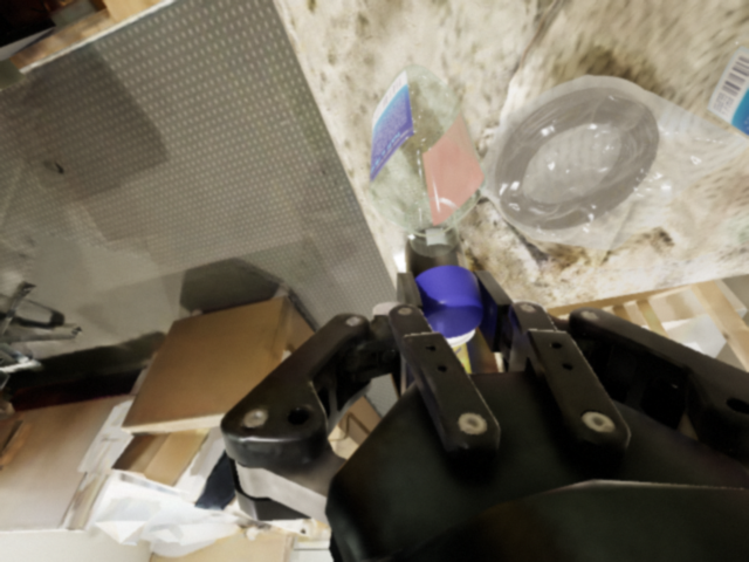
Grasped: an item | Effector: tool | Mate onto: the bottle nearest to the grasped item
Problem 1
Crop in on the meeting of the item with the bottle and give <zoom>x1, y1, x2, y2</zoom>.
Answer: <zoom>370, 180, 530, 340</zoom>
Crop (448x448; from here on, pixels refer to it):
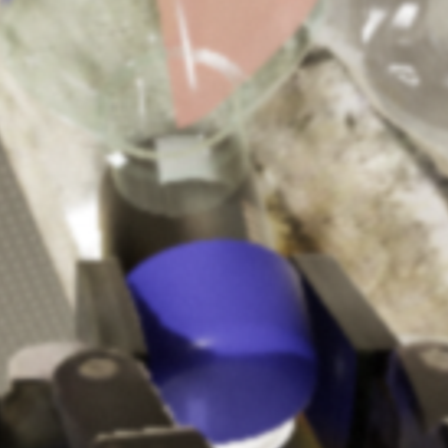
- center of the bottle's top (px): [180, 166]
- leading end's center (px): [205, 302]
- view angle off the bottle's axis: 40.9°
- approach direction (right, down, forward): [0.02, -0.73, 0.68]
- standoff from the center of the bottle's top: 32 mm
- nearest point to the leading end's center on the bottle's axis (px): [199, 294]
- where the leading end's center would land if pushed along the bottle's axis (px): [185, 173]
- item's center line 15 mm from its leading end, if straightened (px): [216, 373]
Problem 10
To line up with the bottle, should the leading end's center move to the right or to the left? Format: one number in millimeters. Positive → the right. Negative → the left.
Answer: -1
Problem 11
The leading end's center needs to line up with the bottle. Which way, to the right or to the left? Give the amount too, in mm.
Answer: 1 mm left
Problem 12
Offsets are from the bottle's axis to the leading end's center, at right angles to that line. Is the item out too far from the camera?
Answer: Yes
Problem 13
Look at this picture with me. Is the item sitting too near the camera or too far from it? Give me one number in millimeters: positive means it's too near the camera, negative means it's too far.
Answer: -2 mm
